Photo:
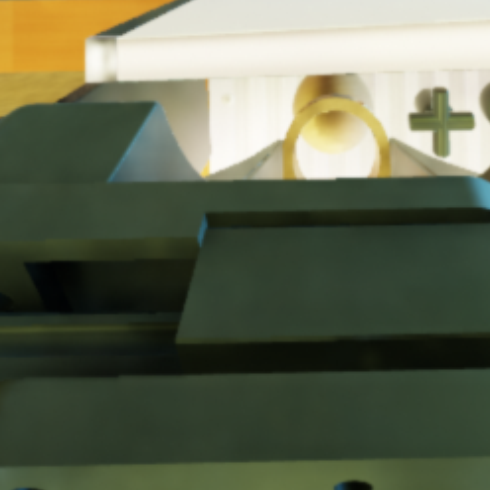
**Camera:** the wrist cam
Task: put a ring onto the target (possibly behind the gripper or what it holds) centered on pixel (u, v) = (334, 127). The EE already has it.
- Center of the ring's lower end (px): (335, 148)
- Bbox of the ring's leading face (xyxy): [285, 93, 386, 207]
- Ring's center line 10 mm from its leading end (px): (336, 154)
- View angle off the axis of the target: 27 degrees
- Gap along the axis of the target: 15.7 mm
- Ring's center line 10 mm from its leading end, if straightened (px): (337, 163)
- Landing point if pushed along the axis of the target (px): (334, 128)
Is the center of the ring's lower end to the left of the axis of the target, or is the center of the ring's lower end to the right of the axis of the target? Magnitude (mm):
0.3 mm left
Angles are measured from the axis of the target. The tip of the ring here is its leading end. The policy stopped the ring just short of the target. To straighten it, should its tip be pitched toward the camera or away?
Its tip should be pitched toward the camera.
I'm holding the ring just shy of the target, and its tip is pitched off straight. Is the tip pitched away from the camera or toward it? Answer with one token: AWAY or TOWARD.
AWAY
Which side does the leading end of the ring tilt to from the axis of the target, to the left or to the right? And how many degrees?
0 degrees
